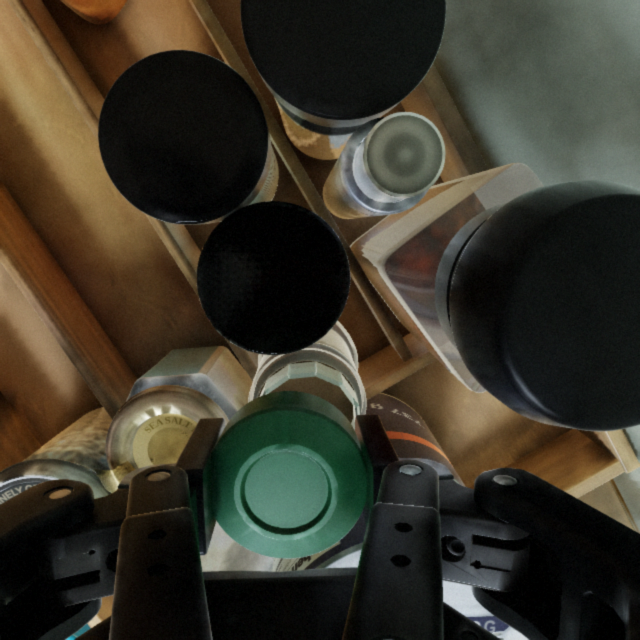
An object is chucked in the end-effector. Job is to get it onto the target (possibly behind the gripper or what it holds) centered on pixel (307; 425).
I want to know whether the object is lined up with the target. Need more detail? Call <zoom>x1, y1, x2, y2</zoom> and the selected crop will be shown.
<zoom>160, 330, 410, 580</zoom>
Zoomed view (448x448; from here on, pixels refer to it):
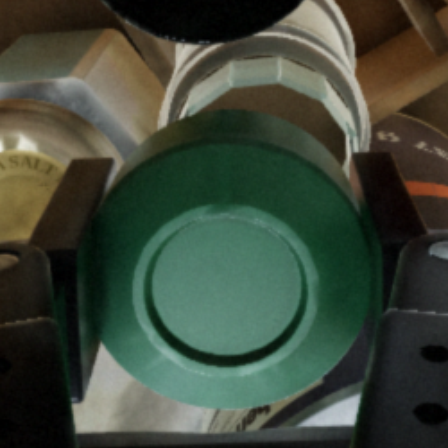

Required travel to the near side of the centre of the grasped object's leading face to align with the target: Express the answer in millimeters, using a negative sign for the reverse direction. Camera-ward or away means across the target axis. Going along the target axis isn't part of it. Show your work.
Leading end at [231, 232], target at [264, 170]
Gap along the axis ≈ 20.9 mm
Pushed straight on, it lands at [234, 180]
Its miss has a component of 10.8 px to the far side
Scale that way ≈ 5.38 px/mm
Offset = 10.8 / 5.38 = 2.0 mm
Final answer: 2.0

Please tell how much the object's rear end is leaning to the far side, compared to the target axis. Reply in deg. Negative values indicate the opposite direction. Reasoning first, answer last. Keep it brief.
If it were straight, the object would be seen about 25° from end-on
It's seen about 25° from end-on
Its rear end leans 25 - 25 = 0°
Final answer: 0

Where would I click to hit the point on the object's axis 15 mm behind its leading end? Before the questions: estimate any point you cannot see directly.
[227, 278]

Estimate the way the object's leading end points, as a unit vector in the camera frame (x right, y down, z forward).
[-0.02, -0.18, 0.98]

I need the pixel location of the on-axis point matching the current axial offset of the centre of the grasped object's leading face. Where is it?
[265, 220]
